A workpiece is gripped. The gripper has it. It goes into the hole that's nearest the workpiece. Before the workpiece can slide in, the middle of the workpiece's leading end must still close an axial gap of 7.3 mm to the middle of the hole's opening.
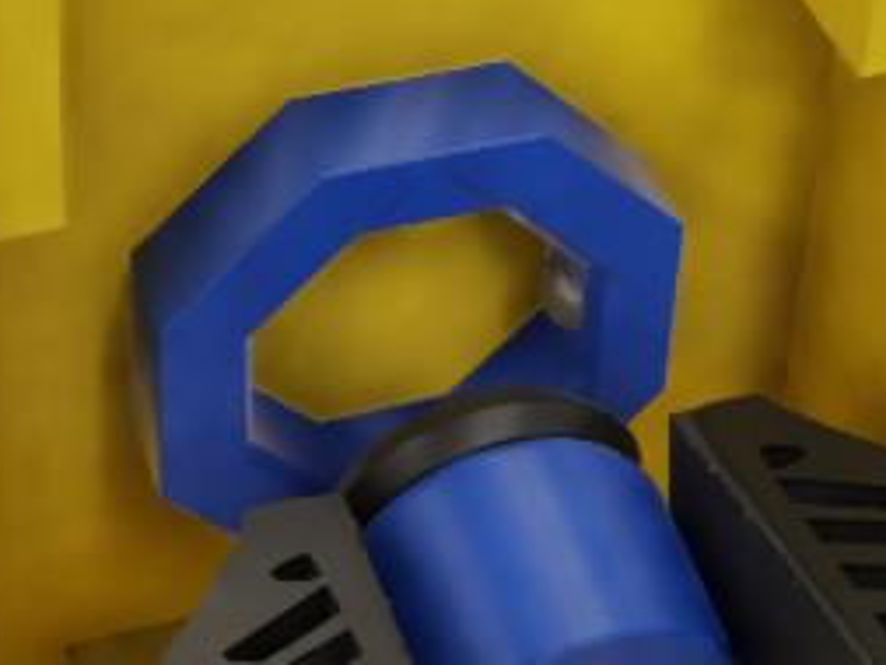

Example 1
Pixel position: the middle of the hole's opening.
(423, 365)
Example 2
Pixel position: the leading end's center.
(468, 482)
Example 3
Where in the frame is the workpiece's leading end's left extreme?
(320, 548)
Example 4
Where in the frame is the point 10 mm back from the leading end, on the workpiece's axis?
(521, 613)
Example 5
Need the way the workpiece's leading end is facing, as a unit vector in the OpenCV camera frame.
[-0.31, -0.60, 0.74]
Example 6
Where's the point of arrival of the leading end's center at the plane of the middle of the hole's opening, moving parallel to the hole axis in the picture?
(432, 402)
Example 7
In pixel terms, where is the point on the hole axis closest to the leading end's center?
(459, 444)
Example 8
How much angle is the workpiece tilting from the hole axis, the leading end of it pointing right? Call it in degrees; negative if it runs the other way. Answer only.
3
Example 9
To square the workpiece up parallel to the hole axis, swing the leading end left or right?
Left
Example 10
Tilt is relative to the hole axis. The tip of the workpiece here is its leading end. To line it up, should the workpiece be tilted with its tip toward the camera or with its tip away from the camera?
Tilt it 7° with its tip away from the camera.
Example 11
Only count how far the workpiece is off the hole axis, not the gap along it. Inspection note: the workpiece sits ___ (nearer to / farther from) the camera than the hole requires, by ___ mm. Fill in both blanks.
Farther from, 3.7 mm
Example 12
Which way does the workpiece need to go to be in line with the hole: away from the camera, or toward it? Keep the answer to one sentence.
It needs to go toward the camera.
